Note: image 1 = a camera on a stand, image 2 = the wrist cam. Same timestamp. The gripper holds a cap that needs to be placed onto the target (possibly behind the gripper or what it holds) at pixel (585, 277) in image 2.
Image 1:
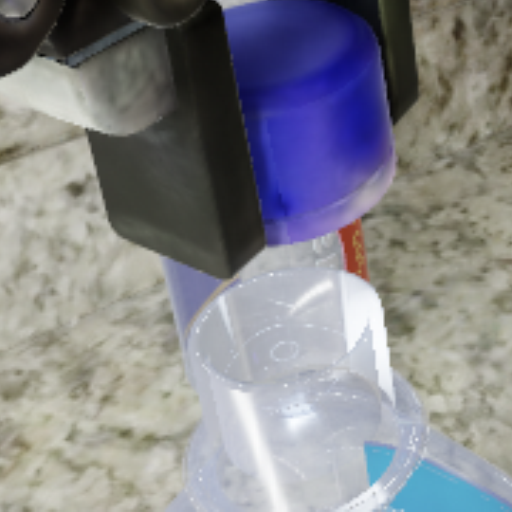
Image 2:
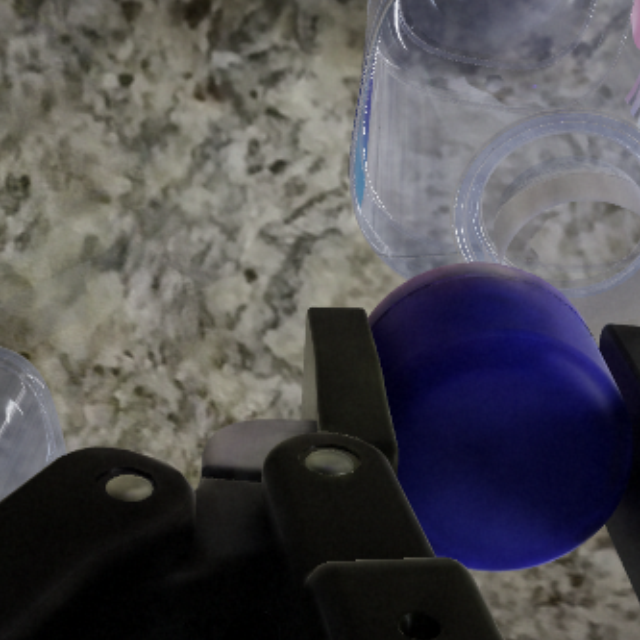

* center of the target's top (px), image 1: [285, 323]
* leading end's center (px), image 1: [288, 174]
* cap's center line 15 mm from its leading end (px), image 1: [271, 84]
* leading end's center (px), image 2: [472, 374]
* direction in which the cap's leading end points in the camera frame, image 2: [0.06, -0.26, 0.96]
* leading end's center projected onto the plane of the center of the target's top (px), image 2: [467, 327]
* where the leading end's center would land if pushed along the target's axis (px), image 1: [301, 246]
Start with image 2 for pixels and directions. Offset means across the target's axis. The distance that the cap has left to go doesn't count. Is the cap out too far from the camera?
Yes
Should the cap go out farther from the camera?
No
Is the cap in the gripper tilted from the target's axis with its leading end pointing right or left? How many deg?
6° left
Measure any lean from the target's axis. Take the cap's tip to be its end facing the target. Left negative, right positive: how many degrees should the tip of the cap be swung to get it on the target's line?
6°
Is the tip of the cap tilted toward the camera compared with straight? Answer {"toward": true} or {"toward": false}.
{"toward": false}
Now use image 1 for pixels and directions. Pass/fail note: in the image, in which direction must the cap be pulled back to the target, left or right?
Left
